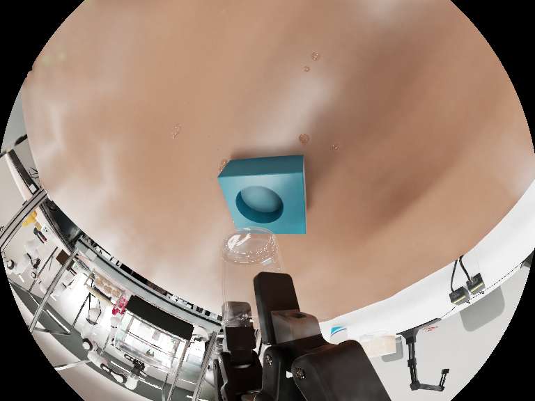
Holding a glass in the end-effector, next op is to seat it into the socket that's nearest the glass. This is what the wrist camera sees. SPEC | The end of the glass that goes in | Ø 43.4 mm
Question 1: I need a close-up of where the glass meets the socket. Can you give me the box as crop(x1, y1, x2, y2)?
crop(160, 140, 320, 300)
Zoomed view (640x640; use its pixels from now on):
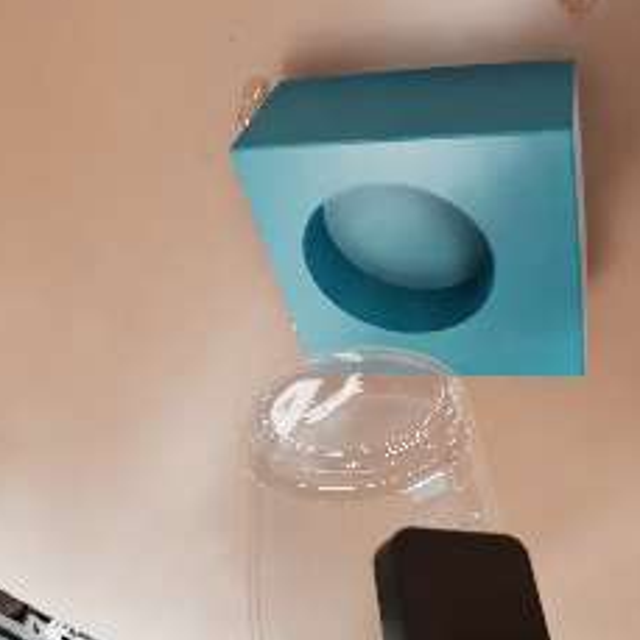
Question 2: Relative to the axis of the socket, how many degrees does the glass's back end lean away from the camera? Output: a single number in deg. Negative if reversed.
1
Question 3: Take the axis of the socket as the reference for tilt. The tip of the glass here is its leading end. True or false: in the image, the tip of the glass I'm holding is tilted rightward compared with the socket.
False
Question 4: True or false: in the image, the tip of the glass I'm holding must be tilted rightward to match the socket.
True
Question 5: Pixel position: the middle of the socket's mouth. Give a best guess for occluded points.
(397, 263)
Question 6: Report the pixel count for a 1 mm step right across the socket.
4.4
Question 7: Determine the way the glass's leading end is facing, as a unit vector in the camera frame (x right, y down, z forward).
[-0.18, -0.71, 0.68]
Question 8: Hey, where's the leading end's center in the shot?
(351, 404)
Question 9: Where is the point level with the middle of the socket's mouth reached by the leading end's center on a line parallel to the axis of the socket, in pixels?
(397, 264)
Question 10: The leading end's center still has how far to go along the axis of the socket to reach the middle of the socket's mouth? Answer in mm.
41.3 mm
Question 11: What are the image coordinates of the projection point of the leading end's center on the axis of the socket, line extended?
(351, 404)
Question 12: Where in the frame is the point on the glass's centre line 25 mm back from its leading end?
(370, 524)
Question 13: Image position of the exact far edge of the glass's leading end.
(334, 455)
